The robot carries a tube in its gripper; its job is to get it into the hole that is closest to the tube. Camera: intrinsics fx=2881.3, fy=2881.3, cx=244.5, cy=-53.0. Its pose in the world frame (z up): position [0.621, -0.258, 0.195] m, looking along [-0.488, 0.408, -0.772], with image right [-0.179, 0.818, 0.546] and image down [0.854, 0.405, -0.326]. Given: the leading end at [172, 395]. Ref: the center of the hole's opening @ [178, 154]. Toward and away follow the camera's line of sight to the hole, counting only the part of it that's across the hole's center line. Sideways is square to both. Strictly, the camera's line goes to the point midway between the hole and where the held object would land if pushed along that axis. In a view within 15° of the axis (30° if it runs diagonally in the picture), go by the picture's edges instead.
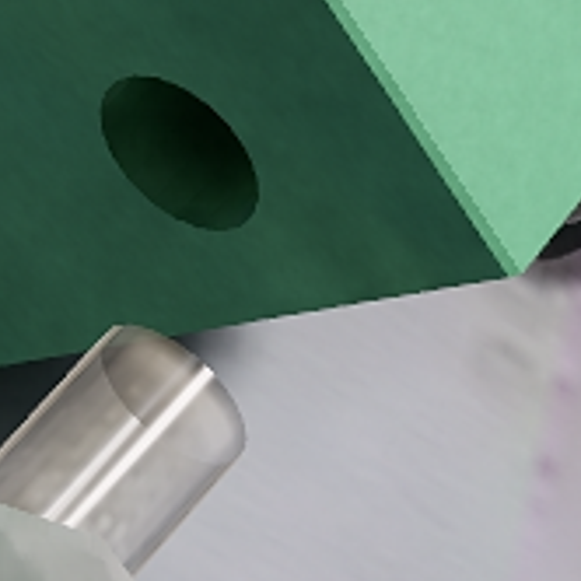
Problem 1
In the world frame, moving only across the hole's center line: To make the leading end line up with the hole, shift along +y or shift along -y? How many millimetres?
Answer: -y, 8.1 mm

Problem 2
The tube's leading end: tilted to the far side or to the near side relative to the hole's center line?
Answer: near side

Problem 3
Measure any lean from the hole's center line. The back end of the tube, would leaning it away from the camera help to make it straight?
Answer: No

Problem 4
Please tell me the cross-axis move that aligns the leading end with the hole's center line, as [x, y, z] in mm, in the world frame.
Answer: [-4.5, -8.1, -2.7]

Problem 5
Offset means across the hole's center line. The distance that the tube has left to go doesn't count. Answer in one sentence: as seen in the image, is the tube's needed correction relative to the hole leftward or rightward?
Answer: Its needed correction is leftward.

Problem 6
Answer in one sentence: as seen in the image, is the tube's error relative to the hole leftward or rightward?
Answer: Its error is rightward.

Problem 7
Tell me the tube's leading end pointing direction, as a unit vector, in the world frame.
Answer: [-0.88, 0.48, 0.05]

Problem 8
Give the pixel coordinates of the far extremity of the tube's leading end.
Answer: [142, 425]

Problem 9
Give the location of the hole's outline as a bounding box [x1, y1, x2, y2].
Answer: [101, 75, 258, 230]

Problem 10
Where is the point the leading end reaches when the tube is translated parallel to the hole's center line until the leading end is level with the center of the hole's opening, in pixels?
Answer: [295, 255]
